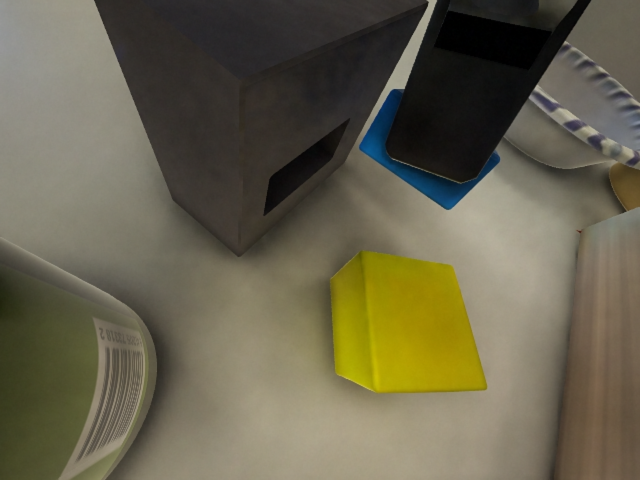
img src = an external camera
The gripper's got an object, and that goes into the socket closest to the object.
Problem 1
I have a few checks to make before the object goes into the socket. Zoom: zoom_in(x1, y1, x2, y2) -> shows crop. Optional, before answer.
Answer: zoom_in(230, 0, 560, 330)
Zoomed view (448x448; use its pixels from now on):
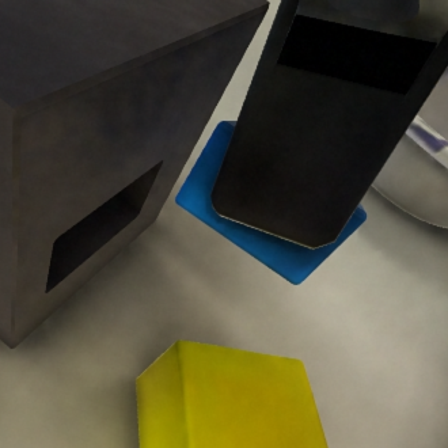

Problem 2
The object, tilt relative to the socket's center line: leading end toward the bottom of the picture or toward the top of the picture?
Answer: down

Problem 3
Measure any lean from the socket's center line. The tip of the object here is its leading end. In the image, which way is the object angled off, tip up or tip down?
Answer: Tip down

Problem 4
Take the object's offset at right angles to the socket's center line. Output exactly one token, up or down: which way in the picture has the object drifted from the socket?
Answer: up

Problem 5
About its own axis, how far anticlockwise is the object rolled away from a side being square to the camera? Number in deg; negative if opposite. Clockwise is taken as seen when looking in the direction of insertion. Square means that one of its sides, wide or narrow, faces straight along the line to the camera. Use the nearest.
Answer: 10

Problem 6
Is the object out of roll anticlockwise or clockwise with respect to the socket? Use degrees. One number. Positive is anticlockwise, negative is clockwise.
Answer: -19
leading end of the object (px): (214, 156)
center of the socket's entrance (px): (105, 225)
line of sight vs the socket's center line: 74°
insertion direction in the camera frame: [-0.76, -0.64, 0.06]
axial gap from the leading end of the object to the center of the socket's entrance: 9.4 mm
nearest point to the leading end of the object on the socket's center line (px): (137, 250)
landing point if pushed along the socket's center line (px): (182, 130)
